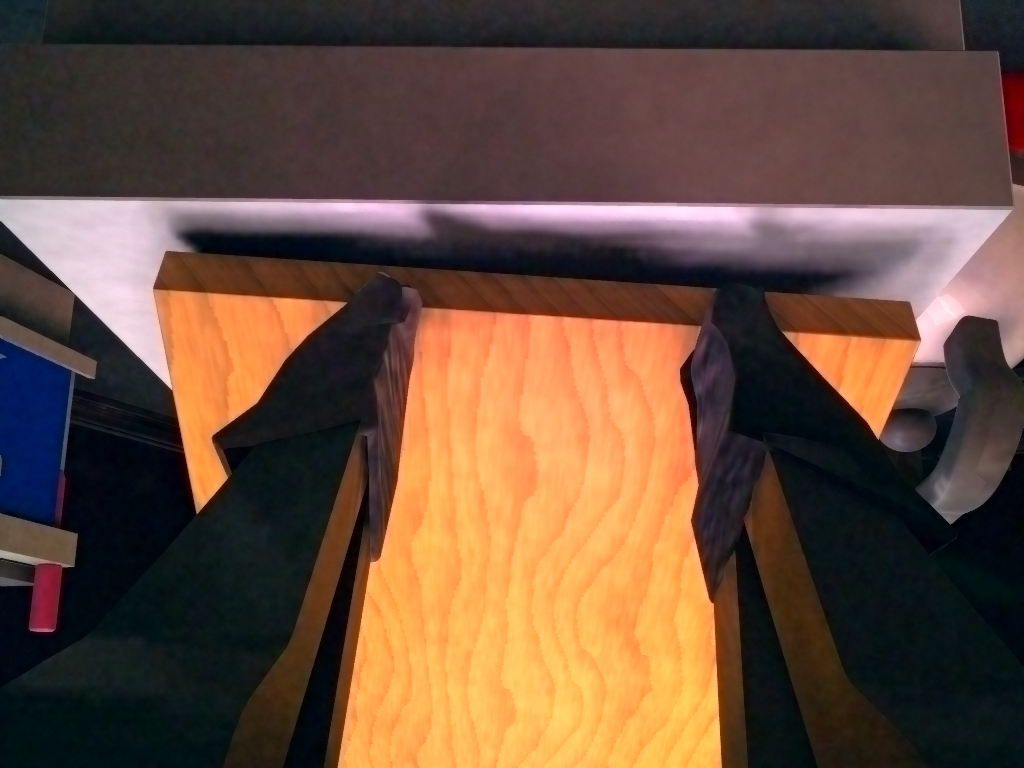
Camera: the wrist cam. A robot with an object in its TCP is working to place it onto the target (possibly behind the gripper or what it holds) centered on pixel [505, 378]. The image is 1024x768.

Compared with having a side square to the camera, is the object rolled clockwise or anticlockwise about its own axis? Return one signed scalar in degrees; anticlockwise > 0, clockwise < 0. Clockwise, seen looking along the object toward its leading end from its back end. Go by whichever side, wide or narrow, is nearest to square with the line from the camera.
-3
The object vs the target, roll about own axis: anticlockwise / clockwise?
clockwise
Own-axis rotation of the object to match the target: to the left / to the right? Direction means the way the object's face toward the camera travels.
left
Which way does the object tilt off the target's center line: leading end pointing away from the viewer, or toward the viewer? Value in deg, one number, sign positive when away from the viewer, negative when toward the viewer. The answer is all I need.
27
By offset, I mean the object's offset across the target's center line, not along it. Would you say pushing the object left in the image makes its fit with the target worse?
No
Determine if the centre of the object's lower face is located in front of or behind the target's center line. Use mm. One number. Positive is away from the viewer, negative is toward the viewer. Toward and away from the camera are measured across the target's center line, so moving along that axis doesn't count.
0.7
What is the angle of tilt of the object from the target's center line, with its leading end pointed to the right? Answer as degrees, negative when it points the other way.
1
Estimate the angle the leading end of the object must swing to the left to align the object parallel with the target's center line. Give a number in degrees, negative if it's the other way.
1
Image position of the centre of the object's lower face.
[508, 571]
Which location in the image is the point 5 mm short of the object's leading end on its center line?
[507, 598]
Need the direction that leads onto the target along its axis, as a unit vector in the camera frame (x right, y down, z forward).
[0.02, -0.96, 0.29]
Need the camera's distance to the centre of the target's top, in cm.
20.1 cm
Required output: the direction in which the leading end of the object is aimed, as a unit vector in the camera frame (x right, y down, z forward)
[0.03, -0.72, 0.69]
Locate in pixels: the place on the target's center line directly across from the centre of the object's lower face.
[501, 570]
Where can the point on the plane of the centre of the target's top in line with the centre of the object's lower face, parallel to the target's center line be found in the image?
[512, 379]
